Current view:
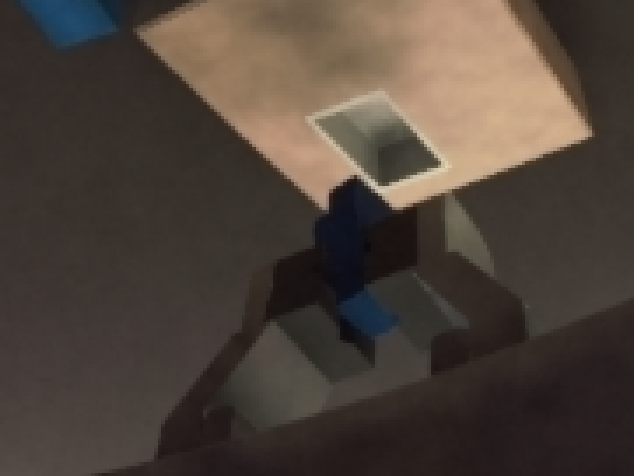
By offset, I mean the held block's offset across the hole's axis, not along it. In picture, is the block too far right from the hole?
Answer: No
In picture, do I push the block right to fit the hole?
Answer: Yes
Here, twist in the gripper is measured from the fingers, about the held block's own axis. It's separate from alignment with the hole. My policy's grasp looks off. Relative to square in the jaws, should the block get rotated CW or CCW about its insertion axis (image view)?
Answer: CW
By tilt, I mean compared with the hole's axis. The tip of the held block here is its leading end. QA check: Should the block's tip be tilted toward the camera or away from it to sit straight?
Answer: The tip should be tilted 17° toward the camera.
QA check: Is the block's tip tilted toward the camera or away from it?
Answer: The tip is tilted 17° away from the camera.
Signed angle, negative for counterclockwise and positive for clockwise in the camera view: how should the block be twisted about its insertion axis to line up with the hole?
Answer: 12°
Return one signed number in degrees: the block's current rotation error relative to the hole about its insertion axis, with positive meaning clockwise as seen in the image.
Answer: -12
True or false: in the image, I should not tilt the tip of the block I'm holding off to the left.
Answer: False
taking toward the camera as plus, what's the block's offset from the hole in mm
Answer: +2 mm
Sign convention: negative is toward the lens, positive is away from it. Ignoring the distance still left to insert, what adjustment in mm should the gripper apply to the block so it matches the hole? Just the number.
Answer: 2
